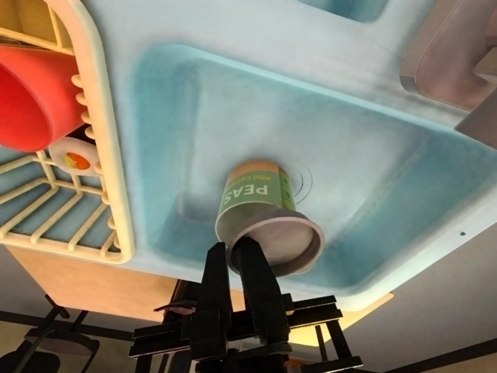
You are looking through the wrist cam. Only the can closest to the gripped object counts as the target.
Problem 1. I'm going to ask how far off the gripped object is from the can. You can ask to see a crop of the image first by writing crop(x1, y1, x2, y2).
crop(130, 110, 350, 330)
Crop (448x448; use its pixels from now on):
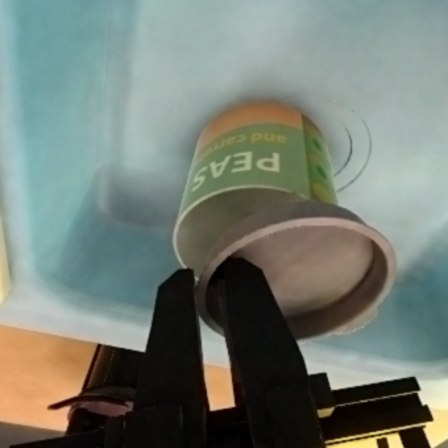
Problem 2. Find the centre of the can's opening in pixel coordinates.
(257, 249)
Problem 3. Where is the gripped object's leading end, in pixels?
(290, 265)
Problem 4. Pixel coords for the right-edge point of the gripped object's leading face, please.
(372, 253)
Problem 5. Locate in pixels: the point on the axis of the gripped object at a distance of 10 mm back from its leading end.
(297, 290)
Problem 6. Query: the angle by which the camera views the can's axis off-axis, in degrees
50
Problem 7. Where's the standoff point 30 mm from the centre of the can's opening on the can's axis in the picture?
(254, 326)
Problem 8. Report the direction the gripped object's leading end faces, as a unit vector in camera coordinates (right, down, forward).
[-0.13, -0.58, 0.80]
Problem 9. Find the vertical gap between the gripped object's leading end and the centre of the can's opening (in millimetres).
7.8
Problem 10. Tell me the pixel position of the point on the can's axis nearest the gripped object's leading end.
(257, 267)
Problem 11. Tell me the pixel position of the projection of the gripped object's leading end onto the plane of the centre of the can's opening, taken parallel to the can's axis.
(289, 247)
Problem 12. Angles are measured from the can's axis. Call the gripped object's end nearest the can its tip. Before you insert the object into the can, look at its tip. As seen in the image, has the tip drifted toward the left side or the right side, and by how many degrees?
The left side, 11 degrees
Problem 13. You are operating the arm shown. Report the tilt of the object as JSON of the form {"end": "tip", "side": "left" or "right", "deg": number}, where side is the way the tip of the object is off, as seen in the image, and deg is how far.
{"end": "tip", "side": "left", "deg": 11}
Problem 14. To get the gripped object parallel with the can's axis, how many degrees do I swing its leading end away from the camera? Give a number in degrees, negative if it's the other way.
0
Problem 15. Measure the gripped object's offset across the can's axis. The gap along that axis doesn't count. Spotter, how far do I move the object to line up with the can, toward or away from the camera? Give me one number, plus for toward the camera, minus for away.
-1.4 mm
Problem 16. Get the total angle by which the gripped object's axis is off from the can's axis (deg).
11
